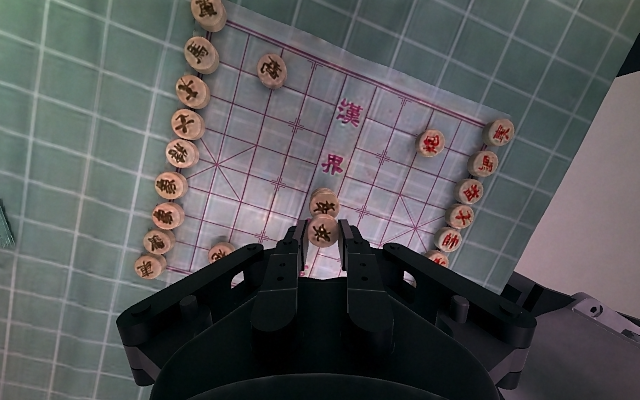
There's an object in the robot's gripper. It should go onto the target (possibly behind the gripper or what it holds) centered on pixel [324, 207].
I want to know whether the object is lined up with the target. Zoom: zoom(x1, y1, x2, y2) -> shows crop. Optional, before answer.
zoom(300, 180, 430, 310)
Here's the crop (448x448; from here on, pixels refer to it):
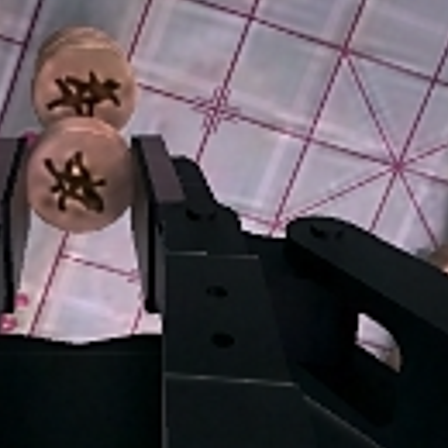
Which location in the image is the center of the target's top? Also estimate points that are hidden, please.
x=85, y=96
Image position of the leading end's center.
x=79, y=166
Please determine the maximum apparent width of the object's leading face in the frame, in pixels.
108 px
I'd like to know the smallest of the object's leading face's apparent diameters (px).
100 px
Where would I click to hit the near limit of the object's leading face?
x=65, y=116
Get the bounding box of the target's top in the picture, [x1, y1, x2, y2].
[32, 43, 138, 146]
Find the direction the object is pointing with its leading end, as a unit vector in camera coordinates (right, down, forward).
[0.01, -0.24, 0.97]
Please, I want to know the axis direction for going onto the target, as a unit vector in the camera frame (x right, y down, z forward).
[-0.05, -0.18, 0.98]
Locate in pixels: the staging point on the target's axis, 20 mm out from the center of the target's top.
x=92, y=116
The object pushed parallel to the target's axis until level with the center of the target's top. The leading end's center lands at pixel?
x=78, y=160
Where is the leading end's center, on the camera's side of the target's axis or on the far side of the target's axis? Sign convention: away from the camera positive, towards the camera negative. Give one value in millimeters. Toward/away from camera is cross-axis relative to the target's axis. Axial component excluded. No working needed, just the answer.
14.8
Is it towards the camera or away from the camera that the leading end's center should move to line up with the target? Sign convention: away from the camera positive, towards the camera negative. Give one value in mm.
-14.8
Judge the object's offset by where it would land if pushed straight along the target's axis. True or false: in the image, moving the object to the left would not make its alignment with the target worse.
False
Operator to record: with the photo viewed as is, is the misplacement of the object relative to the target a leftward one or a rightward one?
Leftward
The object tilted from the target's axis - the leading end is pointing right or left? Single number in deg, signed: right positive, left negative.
5
